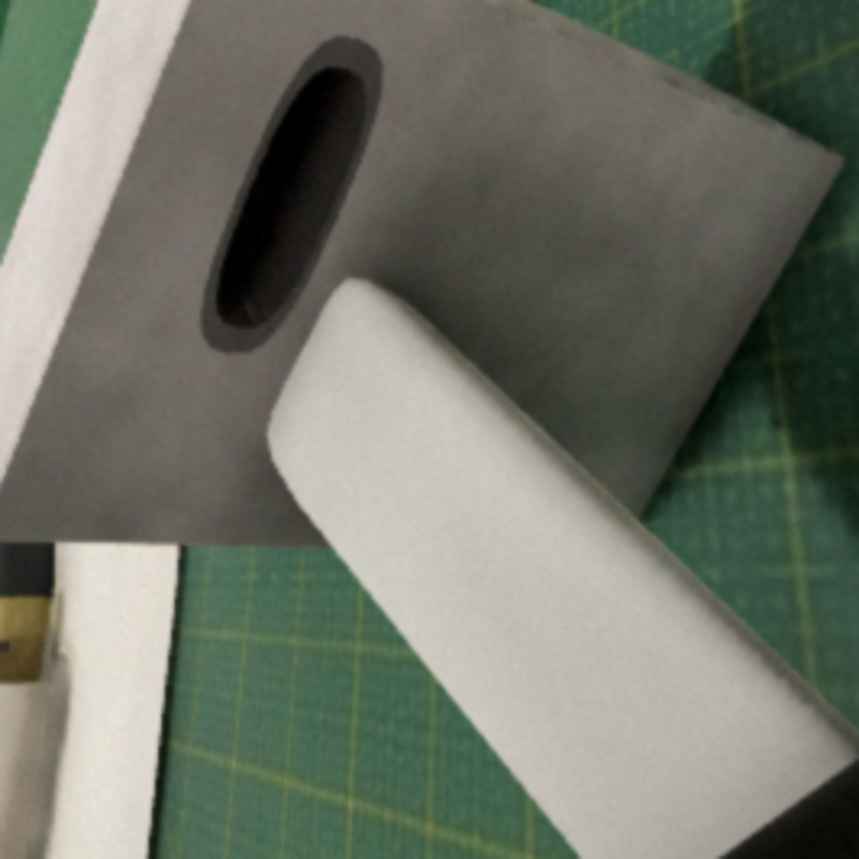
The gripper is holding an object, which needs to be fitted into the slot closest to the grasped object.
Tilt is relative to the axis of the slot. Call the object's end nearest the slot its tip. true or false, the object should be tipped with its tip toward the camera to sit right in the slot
false
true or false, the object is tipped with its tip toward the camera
true
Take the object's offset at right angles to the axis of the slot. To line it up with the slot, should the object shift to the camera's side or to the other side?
the camera's side
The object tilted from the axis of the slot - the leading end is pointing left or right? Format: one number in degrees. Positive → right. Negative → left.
-11
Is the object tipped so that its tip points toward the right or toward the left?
Its tip points toward the left.
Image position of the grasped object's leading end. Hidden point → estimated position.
[303, 353]
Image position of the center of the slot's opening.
[290, 203]
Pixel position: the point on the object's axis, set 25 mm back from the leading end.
[471, 536]
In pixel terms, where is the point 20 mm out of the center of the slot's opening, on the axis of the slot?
[365, 318]
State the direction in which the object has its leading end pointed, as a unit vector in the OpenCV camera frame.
[-0.68, -0.55, 0.48]
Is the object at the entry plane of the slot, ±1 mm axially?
yes
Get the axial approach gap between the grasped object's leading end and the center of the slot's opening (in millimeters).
0.8
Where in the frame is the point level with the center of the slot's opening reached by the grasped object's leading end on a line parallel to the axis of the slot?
[301, 348]
